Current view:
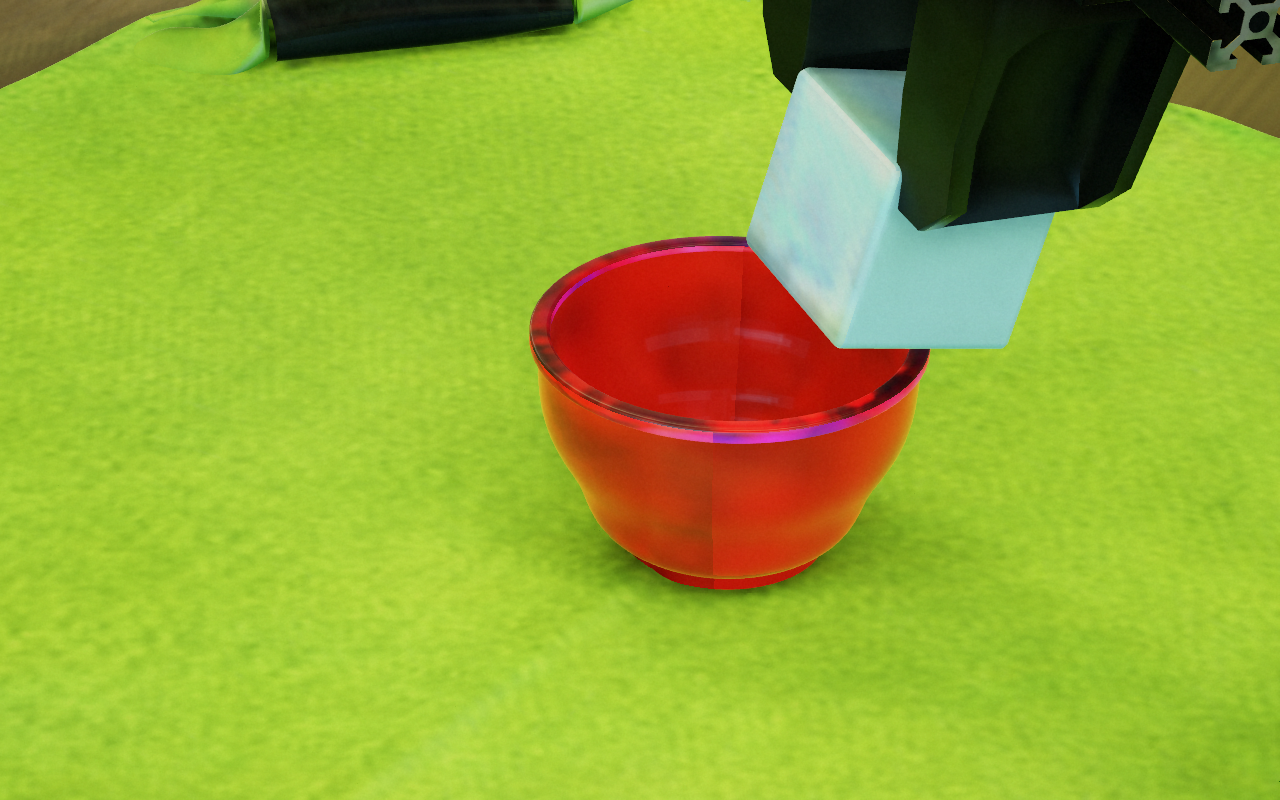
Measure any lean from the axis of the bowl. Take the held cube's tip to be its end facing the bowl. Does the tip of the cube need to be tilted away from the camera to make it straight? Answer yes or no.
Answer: yes
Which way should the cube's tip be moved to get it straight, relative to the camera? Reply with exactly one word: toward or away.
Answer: away
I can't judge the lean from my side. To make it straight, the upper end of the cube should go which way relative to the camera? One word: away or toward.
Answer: toward
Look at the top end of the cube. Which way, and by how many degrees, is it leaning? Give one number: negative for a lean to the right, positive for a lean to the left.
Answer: -14°
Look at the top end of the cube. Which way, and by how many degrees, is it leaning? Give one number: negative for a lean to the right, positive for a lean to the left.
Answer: -14°
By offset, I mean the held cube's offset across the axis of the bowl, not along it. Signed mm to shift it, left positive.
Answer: 16.5 mm
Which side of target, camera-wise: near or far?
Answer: Near.
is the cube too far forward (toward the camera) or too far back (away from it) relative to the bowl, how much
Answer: too far forward, 6.6 mm
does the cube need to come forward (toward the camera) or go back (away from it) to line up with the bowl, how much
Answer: back, 6.6 mm
